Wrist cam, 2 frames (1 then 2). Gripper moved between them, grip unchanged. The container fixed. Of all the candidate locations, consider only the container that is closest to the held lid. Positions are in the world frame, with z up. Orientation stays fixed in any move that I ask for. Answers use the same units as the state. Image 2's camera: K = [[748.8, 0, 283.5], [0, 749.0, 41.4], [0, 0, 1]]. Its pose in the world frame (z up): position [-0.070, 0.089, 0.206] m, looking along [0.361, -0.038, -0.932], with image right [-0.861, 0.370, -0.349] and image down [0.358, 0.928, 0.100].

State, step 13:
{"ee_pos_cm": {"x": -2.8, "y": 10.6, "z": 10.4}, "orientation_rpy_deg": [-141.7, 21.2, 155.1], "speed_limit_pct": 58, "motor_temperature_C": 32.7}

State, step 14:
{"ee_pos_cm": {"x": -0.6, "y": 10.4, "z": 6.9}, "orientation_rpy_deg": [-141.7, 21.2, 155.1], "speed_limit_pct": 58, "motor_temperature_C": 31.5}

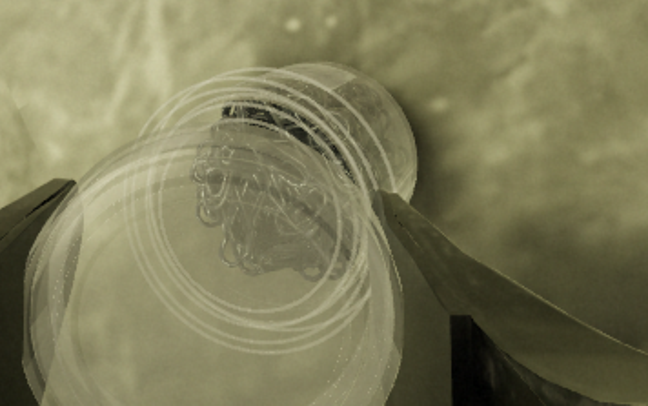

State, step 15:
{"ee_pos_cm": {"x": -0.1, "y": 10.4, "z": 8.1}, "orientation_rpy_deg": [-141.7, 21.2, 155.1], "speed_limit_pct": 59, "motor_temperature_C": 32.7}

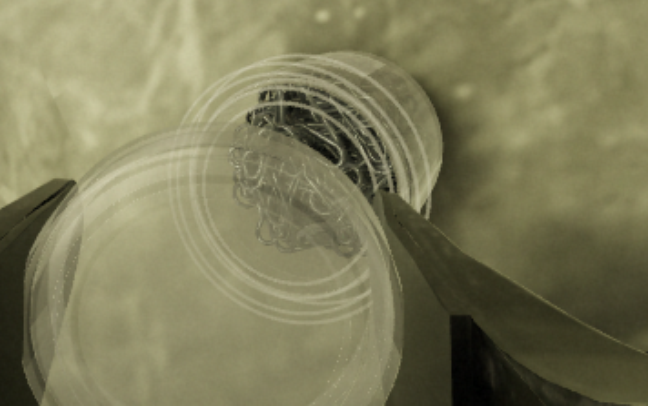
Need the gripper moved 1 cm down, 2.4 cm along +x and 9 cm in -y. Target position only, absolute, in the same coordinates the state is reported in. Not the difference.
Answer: {"x": 2.3, "y": 1.4, "z": 7.1}
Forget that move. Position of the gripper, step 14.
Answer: {"x": -0.6, "y": 10.4, "z": 6.9}
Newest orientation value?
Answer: [-141.7, 21.2, 155.1]
